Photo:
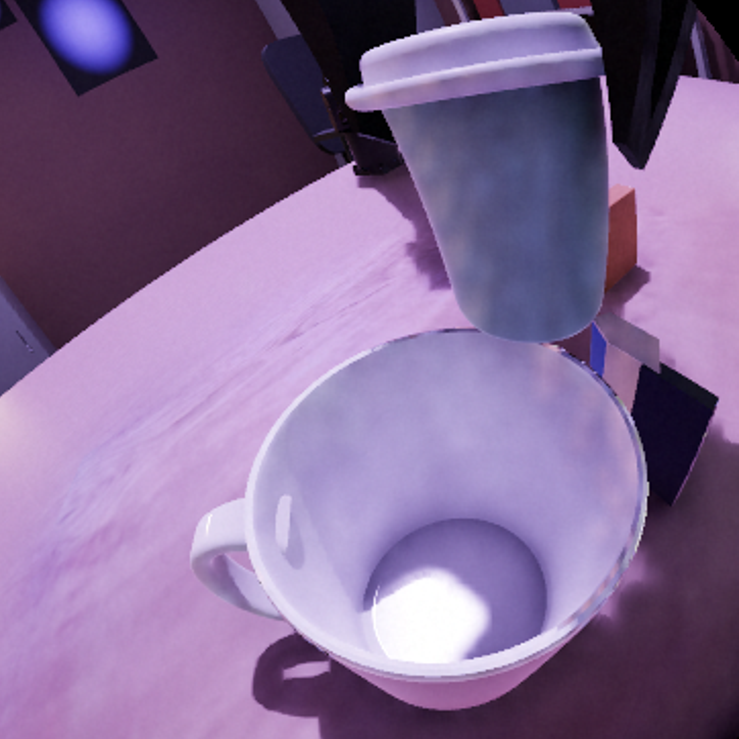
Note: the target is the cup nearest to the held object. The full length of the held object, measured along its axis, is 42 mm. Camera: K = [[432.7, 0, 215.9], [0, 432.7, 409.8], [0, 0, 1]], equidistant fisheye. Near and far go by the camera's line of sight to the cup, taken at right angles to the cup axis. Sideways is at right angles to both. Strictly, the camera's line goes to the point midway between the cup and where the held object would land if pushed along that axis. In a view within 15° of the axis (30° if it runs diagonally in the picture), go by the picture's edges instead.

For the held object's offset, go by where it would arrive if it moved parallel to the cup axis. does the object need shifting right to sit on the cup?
no
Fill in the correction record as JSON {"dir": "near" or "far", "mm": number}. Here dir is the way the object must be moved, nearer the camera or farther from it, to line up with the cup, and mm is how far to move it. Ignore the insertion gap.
{"dir": "near", "mm": 11.4}
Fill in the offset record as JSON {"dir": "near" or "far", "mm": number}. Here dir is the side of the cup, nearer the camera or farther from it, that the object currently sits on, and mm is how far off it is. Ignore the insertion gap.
{"dir": "far", "mm": 11.4}
